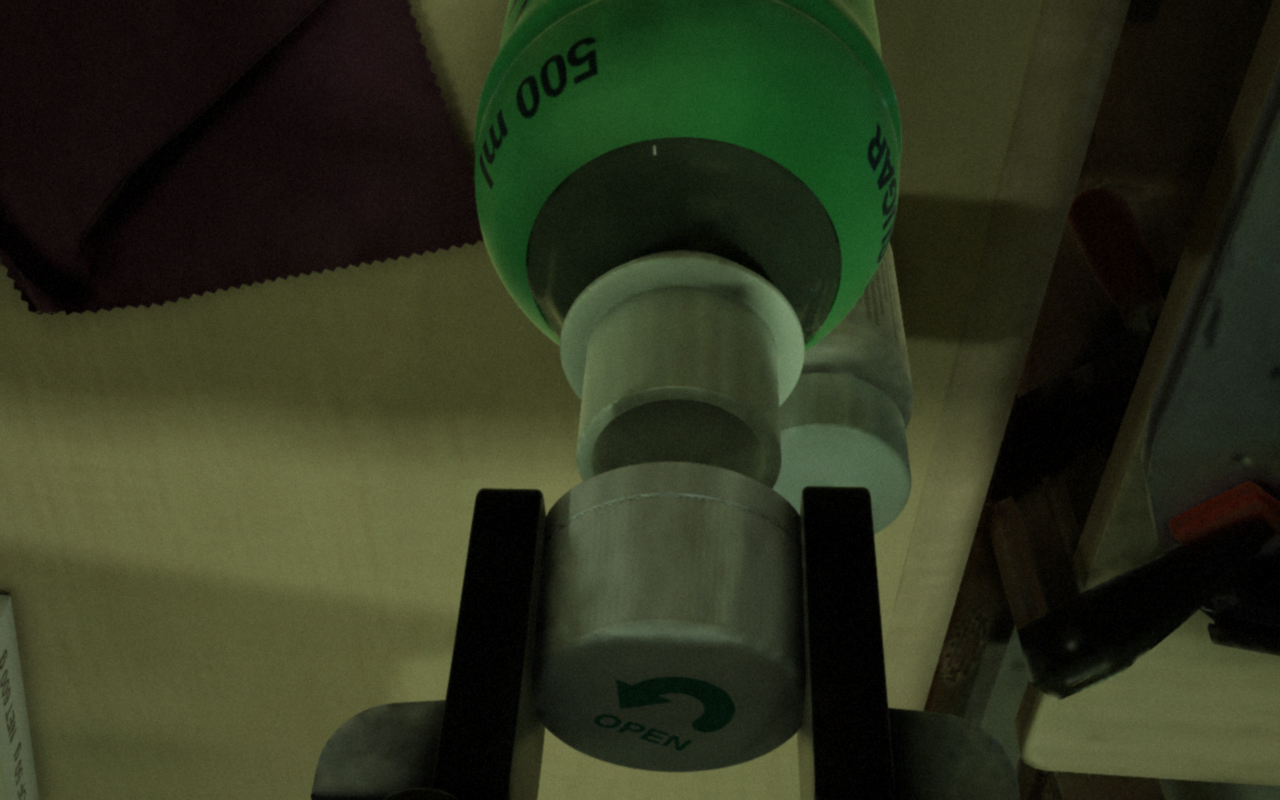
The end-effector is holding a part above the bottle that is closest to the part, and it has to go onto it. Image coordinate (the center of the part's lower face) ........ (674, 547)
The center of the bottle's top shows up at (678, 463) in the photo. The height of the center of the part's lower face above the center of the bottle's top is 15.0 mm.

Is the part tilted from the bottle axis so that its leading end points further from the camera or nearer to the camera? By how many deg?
nearer, 4°

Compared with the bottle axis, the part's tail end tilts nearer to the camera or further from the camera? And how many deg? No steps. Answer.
further, 4°

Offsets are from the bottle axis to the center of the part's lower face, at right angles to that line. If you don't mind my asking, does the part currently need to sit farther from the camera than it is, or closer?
farther
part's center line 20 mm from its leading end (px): (669, 701)
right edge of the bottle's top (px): (782, 466)
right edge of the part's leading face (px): (809, 551)
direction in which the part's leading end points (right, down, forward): [0.04, -0.73, 0.68]
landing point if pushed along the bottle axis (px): (677, 453)
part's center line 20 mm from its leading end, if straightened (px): (669, 693)
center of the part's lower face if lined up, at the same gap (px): (675, 556)
